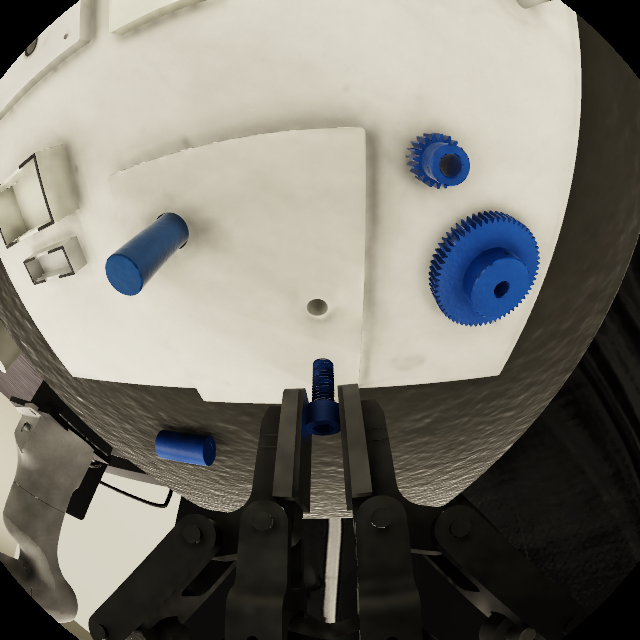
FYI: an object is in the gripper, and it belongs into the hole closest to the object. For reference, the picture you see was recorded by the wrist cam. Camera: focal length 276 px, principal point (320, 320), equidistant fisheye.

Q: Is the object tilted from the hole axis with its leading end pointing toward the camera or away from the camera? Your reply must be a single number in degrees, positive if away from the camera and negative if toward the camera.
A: -4

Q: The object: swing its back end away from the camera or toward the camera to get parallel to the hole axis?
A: toward

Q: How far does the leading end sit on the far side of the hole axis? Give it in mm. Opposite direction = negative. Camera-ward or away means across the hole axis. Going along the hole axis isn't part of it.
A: +4.8

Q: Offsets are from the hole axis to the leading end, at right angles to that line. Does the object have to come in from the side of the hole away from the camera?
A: Yes
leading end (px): (323, 364)
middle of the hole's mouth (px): (317, 307)
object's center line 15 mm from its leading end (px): (323, 398)
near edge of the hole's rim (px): (317, 299)
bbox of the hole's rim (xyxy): [307, 299, 327, 315]
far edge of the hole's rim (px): (317, 315)
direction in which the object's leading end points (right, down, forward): [0.00, -0.68, 0.73]
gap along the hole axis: 28.9 mm
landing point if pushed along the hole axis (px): (323, 316)
